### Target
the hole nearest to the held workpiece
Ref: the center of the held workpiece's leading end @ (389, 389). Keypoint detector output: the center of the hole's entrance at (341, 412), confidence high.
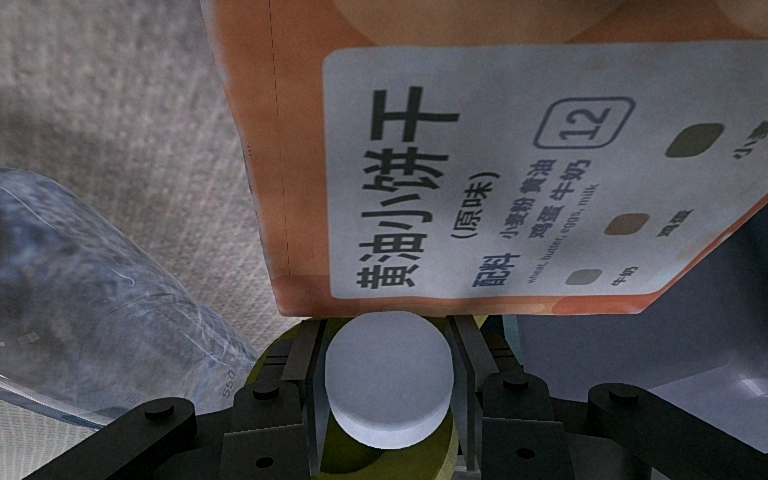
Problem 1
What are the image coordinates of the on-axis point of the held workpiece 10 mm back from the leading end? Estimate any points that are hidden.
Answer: (389, 372)

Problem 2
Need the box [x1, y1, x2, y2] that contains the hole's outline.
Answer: [285, 355, 399, 474]

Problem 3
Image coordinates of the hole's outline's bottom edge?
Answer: (339, 474)

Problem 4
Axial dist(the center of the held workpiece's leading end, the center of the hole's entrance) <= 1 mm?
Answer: no

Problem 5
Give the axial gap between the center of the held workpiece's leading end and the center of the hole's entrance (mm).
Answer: 13.6 mm

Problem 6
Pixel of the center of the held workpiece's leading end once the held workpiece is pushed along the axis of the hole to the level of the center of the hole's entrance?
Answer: (396, 402)

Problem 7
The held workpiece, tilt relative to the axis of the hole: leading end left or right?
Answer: left

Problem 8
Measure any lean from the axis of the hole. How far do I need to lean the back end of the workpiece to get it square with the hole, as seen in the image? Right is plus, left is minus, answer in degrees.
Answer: -8°

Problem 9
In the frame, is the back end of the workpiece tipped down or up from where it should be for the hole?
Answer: up

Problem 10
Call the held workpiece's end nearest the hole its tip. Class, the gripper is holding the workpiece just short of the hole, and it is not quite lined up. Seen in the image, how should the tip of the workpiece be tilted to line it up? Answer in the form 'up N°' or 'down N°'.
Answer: up 8°

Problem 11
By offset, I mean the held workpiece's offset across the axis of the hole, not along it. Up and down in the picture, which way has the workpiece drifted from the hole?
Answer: Up
